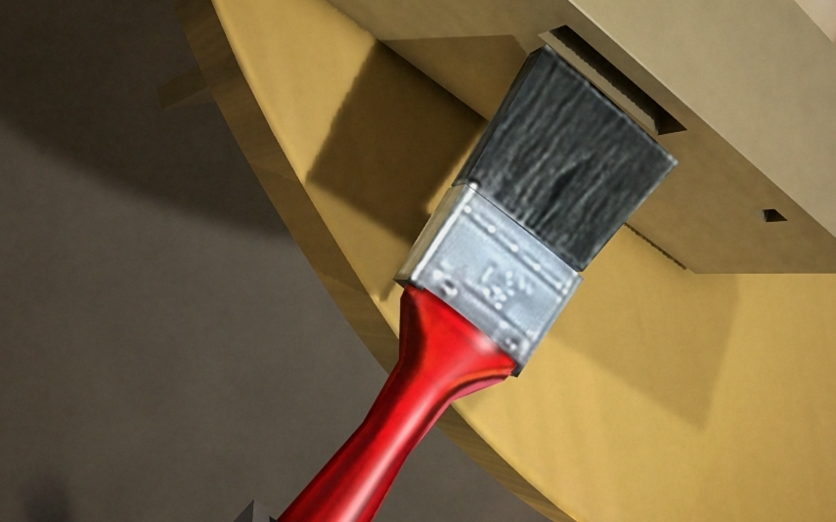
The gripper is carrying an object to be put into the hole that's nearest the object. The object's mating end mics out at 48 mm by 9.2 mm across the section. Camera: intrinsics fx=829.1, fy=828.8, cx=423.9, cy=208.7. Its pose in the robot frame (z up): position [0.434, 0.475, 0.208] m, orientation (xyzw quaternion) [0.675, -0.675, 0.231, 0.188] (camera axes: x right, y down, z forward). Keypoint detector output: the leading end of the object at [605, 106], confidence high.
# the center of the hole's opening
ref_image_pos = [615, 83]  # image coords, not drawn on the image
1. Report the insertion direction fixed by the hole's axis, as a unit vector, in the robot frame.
[0.89, -0.47, 0.00]

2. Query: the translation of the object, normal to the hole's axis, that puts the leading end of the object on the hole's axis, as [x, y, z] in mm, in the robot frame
[0.1, 0.2, 0.8]

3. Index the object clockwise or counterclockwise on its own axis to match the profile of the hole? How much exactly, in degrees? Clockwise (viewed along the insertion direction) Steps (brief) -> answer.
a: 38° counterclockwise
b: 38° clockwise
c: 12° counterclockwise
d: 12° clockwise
Across its leading end, its midline runs from [539, 47] to [669, 163]
Matched to the hole, that would run from [549, 43] to [657, 164]
So it's rolled about 12° counterclockwise
=> d

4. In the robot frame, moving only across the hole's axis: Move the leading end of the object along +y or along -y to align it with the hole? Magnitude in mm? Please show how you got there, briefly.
Move right ≈ 0.4 mm, along [-0.36, -0.68, 0.64]
Move to the far side ≈ -0.7 mm, along [-0.30, -0.57, -0.77]
y: 0.4 × -0.68 + -0.7 × -0.57 = 0.1 mm
=> 0.1 mm +y

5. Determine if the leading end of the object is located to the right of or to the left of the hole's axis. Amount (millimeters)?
0.4 mm left

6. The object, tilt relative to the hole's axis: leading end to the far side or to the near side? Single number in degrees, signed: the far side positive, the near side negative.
-1

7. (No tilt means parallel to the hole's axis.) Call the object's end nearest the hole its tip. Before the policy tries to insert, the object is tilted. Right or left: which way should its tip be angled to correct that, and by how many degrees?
Left, 12 degrees

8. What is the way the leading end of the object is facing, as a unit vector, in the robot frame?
[0.79, -0.59, 0.15]

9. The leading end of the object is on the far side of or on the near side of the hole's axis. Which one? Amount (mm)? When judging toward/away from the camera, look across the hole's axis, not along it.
0.7 mm to the far side
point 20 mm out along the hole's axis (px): [592, 148]
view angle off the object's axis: 62°
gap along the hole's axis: 7.0 mm
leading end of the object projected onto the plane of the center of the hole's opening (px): [613, 84]
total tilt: 12°
